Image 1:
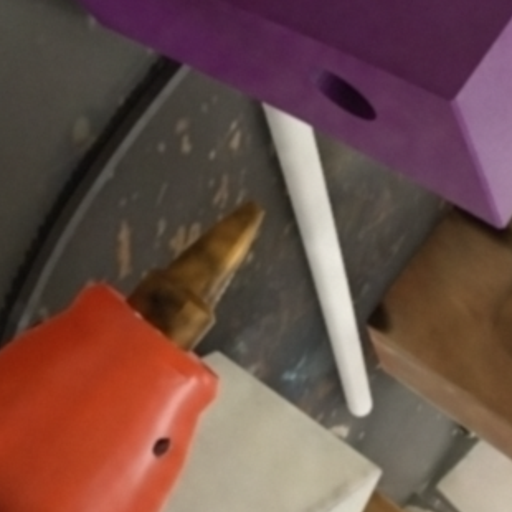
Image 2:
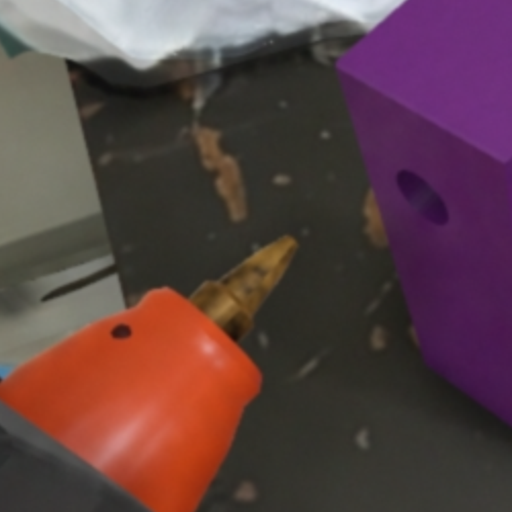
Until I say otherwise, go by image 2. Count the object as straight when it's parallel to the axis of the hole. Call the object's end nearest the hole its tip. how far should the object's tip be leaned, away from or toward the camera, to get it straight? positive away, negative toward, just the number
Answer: +3°
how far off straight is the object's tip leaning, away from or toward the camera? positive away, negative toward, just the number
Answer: -3°
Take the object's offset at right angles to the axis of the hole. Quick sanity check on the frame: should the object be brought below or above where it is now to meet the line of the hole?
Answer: Below
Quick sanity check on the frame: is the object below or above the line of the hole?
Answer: Above
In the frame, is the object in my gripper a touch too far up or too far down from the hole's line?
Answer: up
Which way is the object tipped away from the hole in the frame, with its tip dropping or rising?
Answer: rising
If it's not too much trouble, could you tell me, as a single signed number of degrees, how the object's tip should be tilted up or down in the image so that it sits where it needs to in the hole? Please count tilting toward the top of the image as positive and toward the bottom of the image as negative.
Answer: -2°
